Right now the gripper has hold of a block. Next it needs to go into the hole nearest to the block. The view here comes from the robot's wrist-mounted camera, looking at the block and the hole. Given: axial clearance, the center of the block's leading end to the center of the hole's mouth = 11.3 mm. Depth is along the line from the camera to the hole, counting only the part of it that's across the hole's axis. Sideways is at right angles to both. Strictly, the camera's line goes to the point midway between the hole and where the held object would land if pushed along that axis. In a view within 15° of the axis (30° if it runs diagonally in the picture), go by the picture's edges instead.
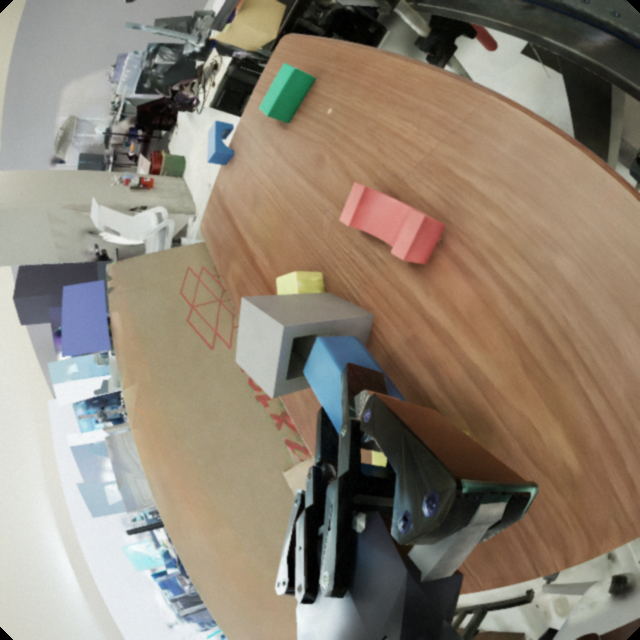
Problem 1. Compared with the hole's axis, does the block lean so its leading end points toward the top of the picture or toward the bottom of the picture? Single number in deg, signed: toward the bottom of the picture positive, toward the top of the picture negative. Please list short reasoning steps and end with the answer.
Leading end at (329, 353)
10 mm back along its center line: (336, 364)
If it were straight, that would be at (340, 360)
The difference has a component of 5.3 px toward the bottom of the picture
At about 1.69 px/mm, that's 5.3 / 1.69 = 3.1 mm
Its tail end leans asin(3.1 / 10) = 18° that way, so its leading end points toward the top of the picture
Answer: -18
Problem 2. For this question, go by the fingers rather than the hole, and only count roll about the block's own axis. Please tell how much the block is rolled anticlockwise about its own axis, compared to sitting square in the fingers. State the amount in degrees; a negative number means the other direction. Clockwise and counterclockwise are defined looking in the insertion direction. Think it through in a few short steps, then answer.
Across its leading end, its midline runs from (308, 354) to (348, 351)
Square in the fingers, that would run from (309, 353) to (347, 352)
So it's rolled about 2° anticlockwise
Answer: 2
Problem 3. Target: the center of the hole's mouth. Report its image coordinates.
(308, 355)
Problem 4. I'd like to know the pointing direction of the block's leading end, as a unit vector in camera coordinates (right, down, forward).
[-0.42, -0.60, 0.68]
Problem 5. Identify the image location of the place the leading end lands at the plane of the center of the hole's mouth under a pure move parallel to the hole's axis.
(317, 345)
